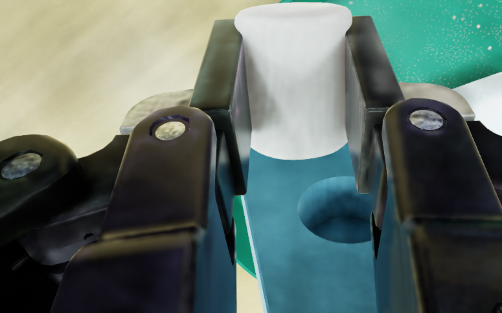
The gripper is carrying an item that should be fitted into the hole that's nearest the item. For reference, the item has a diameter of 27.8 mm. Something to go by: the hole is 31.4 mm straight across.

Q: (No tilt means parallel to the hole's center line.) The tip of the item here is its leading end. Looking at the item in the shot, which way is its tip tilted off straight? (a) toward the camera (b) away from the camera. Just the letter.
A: a

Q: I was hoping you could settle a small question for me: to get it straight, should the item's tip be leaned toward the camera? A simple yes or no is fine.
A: No

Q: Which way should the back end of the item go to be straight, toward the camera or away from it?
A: Toward the camera, by 5°.

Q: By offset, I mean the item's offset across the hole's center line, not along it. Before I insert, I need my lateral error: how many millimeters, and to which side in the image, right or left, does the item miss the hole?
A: 14 mm, left

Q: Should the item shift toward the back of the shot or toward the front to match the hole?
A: Toward the back

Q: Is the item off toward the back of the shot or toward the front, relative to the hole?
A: Toward the front
